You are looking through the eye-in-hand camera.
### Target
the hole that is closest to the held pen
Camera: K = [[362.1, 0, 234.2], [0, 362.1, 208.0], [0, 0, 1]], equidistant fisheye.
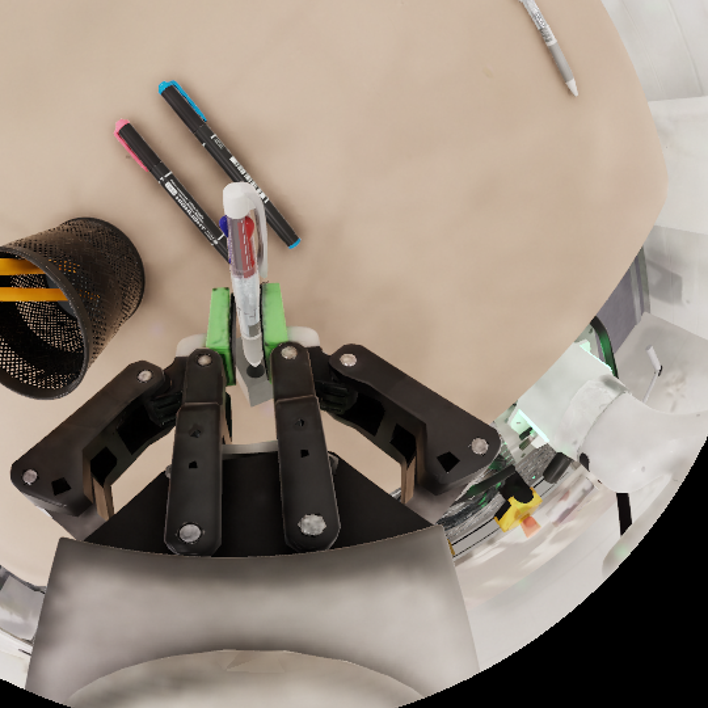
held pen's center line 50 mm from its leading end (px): (251,330)
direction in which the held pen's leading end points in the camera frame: [0.09, 0.70, 0.71]
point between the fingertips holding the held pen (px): (249,306)
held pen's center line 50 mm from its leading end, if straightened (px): (247,308)

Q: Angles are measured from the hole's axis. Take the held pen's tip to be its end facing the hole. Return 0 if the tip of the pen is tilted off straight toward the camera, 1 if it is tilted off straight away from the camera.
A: 1

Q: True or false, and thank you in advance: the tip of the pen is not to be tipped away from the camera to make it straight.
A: True
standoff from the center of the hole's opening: 2.3 mm

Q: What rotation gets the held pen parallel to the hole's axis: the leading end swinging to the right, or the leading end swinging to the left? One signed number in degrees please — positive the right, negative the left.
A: +0.3

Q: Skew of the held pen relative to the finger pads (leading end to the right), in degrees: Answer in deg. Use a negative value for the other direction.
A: -0.2
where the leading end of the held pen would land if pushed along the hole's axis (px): (255,366)
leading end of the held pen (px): (255,364)
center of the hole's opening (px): (255,370)
